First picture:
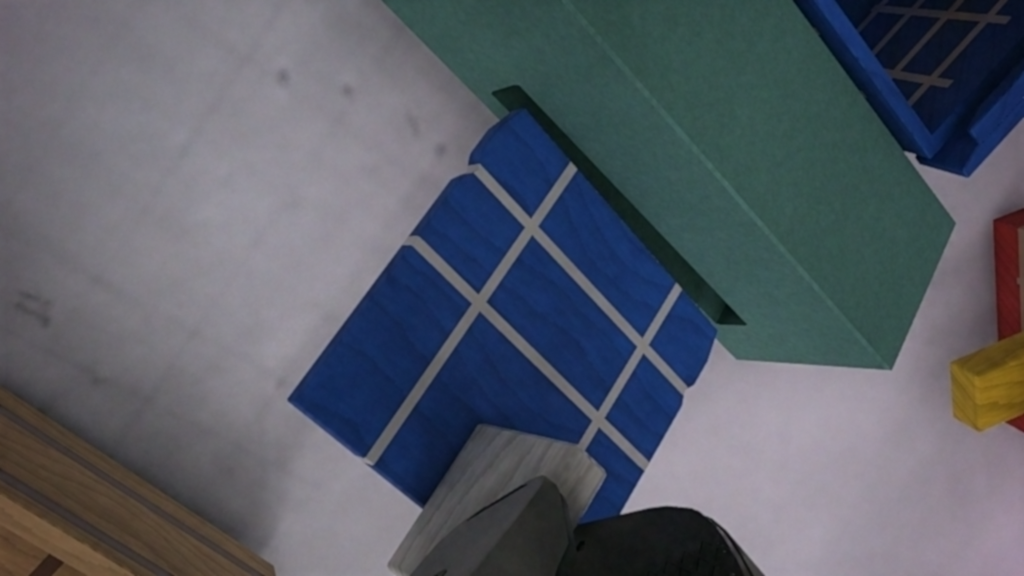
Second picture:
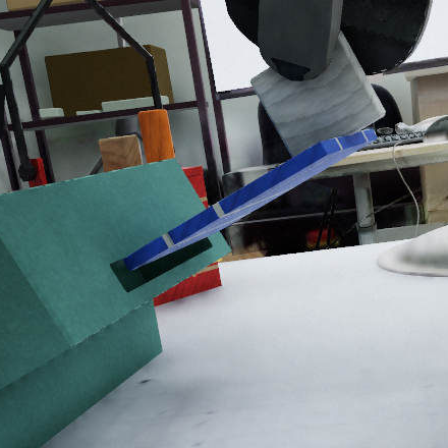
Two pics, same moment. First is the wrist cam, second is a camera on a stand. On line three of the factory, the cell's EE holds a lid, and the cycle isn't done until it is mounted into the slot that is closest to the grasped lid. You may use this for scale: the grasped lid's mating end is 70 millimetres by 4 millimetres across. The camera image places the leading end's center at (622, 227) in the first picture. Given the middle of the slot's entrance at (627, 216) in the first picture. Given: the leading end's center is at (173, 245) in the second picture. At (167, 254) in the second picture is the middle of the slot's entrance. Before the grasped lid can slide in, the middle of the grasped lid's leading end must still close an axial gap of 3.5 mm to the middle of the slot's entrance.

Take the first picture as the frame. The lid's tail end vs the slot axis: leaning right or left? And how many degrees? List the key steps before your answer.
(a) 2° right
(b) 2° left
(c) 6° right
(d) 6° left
Leading end at (622, 227)
50 mm back along its center line: (488, 434)
If it were straight, that would be at (498, 441)
The difference has a component of 11.7 px left
At about 5.5 px/mm, that's 11.7 / 5.5 = 2.1 mm
Its tail end leans asin(2.1 / 50) = 2° that way, so its leading end points right
Answer: b

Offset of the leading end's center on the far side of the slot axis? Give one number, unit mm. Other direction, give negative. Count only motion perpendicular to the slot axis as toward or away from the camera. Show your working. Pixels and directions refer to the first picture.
The first picture: leading end at (622, 227), slot at (627, 216)
The second picture: leading end at (173, 245), slot at (167, 254)
Let g be the gap along the axis, d the offset away from the first picture's camera, and s the offset to the right in the first picture
s ≈ 0.3 mm
In the first picture it looks 2.3 mm out along the axis: 0.89 g + 0.45 d = 2.3
In the second picture it looks -1.6 mm across the axis (down is positive): 0.86 d - 0.51 s = -1.6
Solving: g = 3.4 mm, d = -1.7 mm
Answer: -1.7

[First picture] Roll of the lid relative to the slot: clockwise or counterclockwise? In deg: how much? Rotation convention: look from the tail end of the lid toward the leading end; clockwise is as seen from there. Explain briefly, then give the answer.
Across its leading end, its midline runs from (517, 107) to (713, 331)
Matched to the slot, that would run from (515, 107) to (715, 331)
So it's rolled about 1° clockwise
Answer: Clockwise, 1°

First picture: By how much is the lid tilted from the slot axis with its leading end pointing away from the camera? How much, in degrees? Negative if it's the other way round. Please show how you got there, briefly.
If it were straight, the lid would be seen about 64° from end-on
It's seen about 63° from end-on
Its tail end leans 64 - 63 = 1° towards the camera, so its leading end points away from the camera
Answer: +1

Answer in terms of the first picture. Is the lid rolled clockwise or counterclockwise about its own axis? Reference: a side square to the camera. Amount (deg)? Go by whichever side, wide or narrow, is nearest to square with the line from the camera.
Clockwise, 32°
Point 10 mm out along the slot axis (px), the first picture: (604, 255)
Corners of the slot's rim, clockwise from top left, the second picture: (108, 264), (199, 224), (213, 246), (126, 293)
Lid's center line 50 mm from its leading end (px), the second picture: (303, 168)
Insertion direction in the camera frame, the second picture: [-0.85, 0.46, 0.25]
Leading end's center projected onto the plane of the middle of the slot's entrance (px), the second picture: (164, 250)
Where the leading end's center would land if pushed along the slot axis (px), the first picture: (630, 213)
